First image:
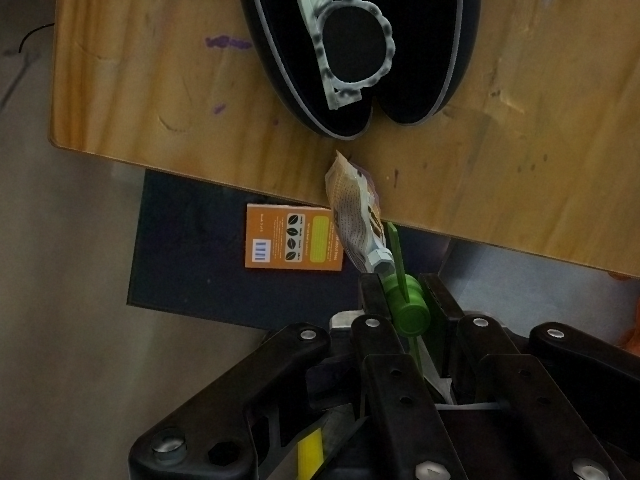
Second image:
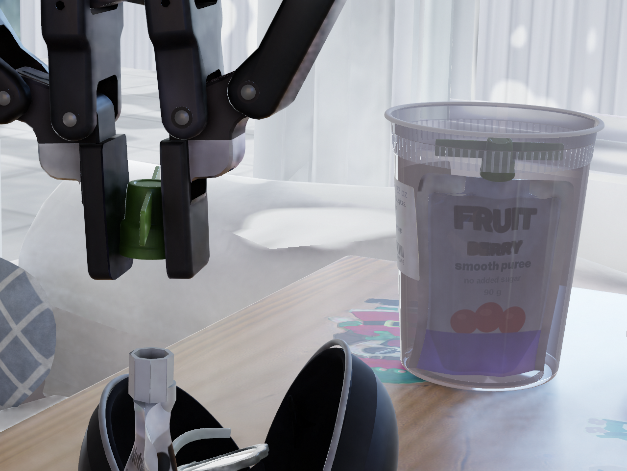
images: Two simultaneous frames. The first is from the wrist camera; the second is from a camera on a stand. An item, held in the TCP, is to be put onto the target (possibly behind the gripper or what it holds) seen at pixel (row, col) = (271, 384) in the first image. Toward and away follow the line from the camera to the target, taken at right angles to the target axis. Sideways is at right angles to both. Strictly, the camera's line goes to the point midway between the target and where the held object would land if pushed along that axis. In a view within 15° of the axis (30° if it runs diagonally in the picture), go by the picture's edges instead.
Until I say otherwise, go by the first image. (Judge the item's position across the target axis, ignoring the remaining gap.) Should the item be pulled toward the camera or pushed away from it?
pushed
